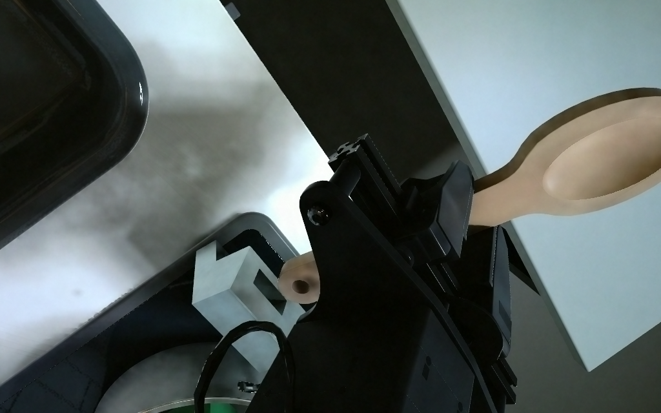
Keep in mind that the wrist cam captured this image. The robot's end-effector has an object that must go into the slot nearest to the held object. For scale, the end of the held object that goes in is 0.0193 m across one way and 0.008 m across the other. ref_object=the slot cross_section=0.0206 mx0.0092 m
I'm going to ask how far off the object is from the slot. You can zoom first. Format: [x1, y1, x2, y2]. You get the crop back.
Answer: [240, 250, 340, 350]
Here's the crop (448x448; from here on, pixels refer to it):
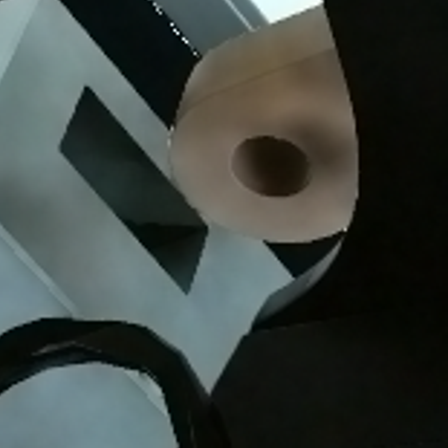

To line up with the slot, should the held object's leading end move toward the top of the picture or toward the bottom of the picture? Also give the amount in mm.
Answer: 1 mm up
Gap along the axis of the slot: 6 mm
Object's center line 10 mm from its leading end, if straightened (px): (282, 138)
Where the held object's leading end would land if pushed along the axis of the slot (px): (150, 190)

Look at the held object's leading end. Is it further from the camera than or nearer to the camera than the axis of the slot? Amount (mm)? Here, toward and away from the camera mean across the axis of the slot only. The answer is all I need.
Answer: 2 mm further

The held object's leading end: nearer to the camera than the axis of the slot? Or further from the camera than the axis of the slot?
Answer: Further
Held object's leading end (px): (196, 172)
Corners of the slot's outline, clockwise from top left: (85, 82), (209, 227), (187, 297), (57, 149)
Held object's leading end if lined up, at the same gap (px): (183, 171)
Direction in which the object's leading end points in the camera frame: [-0.83, 0.40, 0.39]

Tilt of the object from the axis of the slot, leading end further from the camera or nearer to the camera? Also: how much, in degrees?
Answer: 0°
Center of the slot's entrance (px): (136, 190)
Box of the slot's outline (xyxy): [57, 82, 209, 297]
